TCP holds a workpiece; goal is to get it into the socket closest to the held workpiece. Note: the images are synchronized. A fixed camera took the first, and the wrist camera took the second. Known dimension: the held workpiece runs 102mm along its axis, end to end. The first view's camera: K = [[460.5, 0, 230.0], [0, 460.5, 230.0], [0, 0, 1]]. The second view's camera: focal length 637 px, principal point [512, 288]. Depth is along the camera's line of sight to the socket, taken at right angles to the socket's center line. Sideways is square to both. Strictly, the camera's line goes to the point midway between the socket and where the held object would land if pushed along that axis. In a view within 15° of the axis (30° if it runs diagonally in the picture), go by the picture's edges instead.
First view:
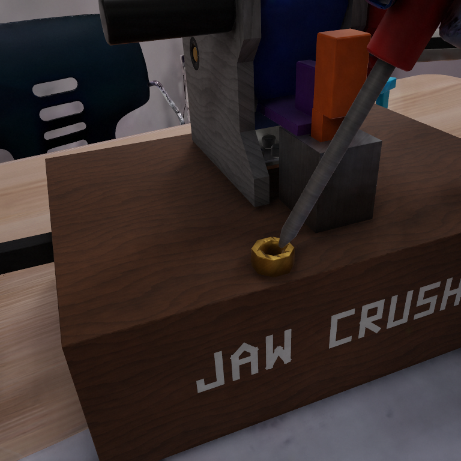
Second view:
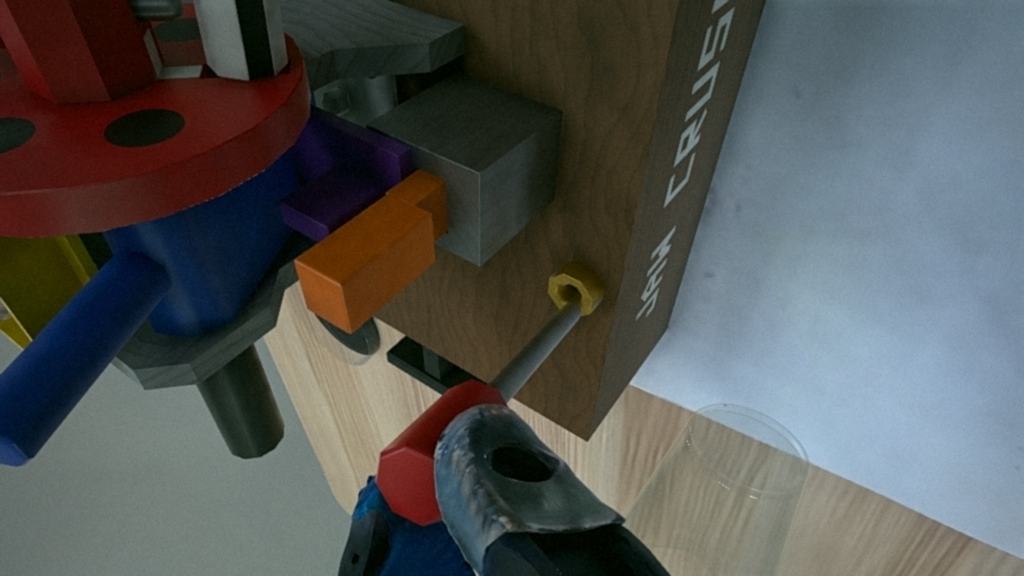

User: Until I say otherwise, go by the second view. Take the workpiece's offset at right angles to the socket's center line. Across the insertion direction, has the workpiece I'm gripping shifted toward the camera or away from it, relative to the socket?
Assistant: It has shifted toward the camera.

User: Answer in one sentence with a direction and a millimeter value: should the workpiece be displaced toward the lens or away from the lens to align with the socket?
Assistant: It should be displaced 2.8 mm away from the lens.

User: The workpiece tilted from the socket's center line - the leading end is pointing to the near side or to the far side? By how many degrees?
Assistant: far side, 26 degrees

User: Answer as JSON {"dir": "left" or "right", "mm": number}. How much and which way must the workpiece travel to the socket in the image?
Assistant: {"dir": "left", "mm": 3.8}

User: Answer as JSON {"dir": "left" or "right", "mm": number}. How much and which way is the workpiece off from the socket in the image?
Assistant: {"dir": "right", "mm": 3.8}
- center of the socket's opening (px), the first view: [272, 247]
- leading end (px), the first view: [280, 246]
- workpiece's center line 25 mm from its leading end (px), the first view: [311, 193]
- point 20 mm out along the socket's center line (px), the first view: [272, 202]
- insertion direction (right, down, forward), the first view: [0.05, 0.85, 0.52]
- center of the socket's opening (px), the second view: [569, 296]
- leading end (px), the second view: [577, 305]
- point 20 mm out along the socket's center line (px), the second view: [534, 334]
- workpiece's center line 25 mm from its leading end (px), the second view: [552, 332]
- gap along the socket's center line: 2.9 mm
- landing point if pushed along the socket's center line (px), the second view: [582, 299]
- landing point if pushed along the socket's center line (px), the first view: [280, 253]

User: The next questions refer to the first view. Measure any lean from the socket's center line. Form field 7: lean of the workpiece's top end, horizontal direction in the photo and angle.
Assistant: Right, 26°

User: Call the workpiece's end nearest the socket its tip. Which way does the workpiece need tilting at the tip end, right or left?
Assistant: Right
